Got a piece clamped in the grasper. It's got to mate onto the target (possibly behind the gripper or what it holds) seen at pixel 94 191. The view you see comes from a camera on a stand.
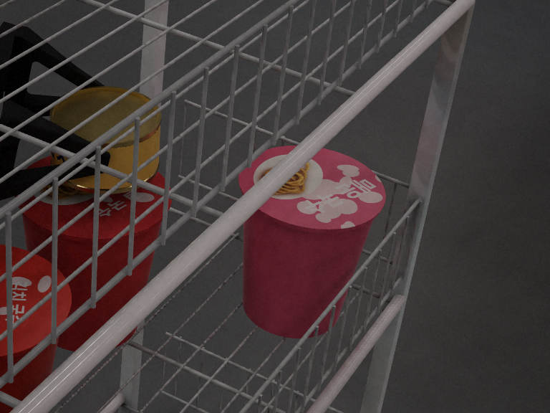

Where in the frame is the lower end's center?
(105, 163)

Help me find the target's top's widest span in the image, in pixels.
158

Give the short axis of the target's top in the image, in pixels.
88

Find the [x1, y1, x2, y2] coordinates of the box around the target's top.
[13, 149, 171, 238]

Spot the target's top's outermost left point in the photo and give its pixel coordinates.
(13, 187)

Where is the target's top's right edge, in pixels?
(172, 195)

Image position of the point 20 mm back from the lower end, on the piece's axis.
(105, 138)

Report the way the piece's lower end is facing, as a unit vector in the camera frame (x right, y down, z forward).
[-0.09, 0.81, 0.57]

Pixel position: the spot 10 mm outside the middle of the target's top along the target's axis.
(94, 179)

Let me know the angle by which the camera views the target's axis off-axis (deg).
56

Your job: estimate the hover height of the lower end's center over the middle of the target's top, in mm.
24.1

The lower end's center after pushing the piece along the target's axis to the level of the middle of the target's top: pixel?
(103, 192)

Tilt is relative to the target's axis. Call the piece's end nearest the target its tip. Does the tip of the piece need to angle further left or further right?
Further left

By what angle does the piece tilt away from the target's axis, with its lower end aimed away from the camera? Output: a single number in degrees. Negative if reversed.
0

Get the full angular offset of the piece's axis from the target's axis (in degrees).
2
